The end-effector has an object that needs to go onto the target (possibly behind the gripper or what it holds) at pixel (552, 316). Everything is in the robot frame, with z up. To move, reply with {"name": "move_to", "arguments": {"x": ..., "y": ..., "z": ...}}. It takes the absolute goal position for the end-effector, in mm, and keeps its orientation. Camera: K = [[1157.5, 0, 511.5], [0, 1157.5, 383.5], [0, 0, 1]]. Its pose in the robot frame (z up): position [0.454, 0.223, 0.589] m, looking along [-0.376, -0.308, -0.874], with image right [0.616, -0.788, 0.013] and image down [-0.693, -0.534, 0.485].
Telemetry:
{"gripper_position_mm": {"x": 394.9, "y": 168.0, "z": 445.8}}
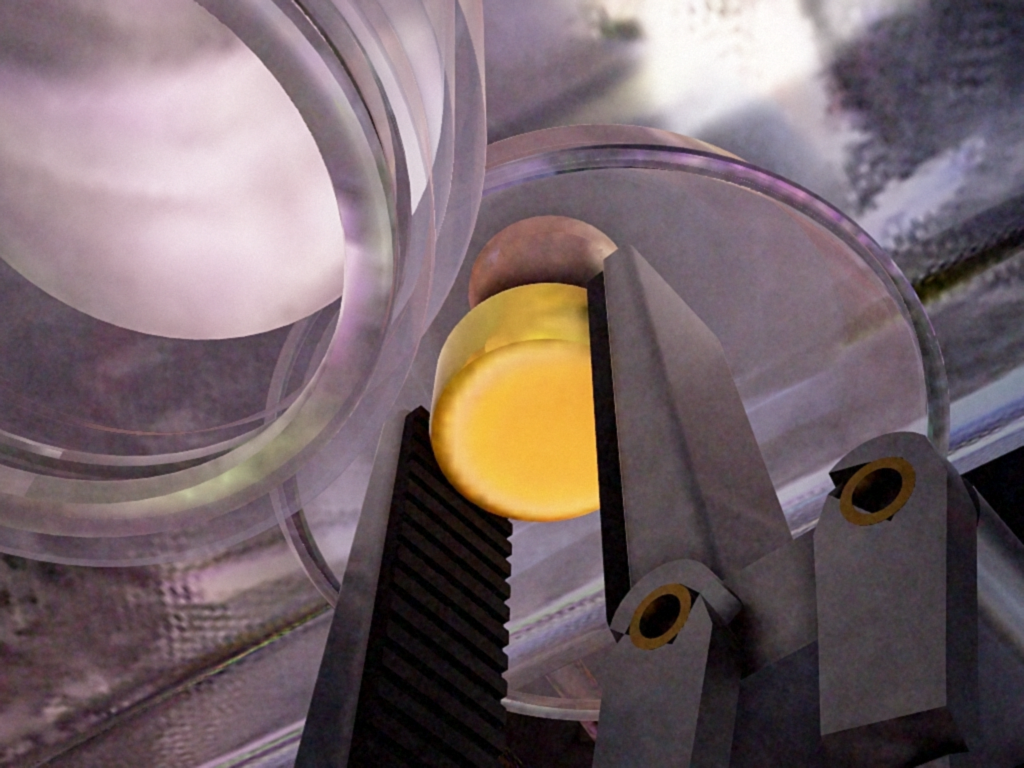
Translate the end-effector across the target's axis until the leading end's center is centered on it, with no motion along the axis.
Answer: {"name": "move_to", "arguments": {"x": 401.1, "y": 171.2, "z": 445.8}}
